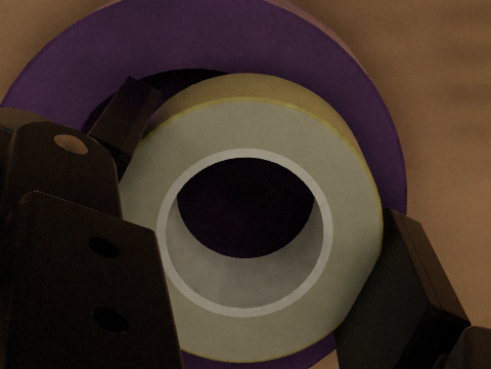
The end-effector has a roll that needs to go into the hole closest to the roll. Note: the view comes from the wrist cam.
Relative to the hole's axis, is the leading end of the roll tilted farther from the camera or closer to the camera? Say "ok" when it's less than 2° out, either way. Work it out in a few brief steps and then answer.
If it were straight, the roll would be seen about 21° from end-on
It's seen about 21° from end-on
Its rear end leans 21 - 21 = 0°
=> ok

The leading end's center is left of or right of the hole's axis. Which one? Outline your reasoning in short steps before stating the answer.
Leading end at (245, 192), hole at (194, 203)
Gap along the axis ≈ 1.6 mm
Pushed straight in, it lands at (246, 189)
Its miss has a component of 48.8 px right
Scale that way ≈ 5.39 px/mm
Offset = 48.8 / 5.39 = 9.1 mm
=> right

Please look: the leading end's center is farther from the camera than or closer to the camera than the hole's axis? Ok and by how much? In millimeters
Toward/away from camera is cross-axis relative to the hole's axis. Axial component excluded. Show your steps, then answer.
Leading end at (245, 192), hole at (194, 203)
Gap along the axis ≈ 1.6 mm
Pushed straight in, it lands at (246, 189)
Its miss has a component of 20.0 px closer to the camera
Scale that way ≈ 5.19 px/mm
Offset = 20.0 / 5.19 = 3.9 mm
=> closer, 3.9 mm
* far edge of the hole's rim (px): (177, 331)
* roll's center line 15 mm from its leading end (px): (245, 225)
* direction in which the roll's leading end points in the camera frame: [-0.05, -0.13, 0.99]
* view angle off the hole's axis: 22°
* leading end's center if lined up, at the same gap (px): (194, 206)
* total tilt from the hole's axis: 1°
